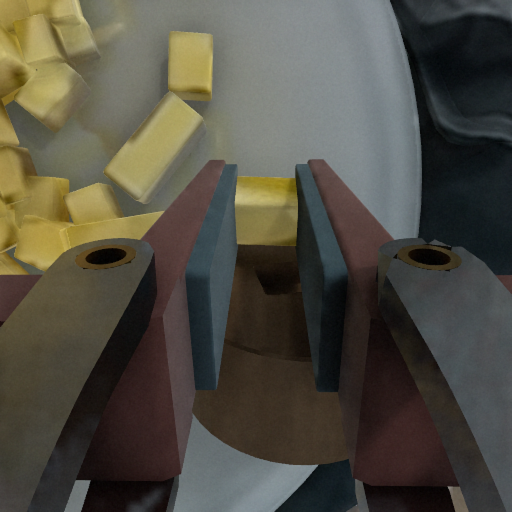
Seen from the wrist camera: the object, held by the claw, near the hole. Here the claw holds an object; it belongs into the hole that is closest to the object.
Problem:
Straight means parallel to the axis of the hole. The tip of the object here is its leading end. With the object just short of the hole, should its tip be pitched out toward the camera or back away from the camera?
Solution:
Out toward the camera
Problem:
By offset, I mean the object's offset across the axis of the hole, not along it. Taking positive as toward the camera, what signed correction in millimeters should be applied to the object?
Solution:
+5 mm
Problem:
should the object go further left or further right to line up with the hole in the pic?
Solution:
further right
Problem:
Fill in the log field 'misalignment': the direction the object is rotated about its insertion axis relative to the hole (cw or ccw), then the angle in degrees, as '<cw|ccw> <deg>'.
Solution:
cw 15
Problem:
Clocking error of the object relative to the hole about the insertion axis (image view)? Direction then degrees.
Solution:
CW 15 deg
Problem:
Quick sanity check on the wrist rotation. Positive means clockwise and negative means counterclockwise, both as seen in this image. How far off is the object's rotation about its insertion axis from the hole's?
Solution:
15°
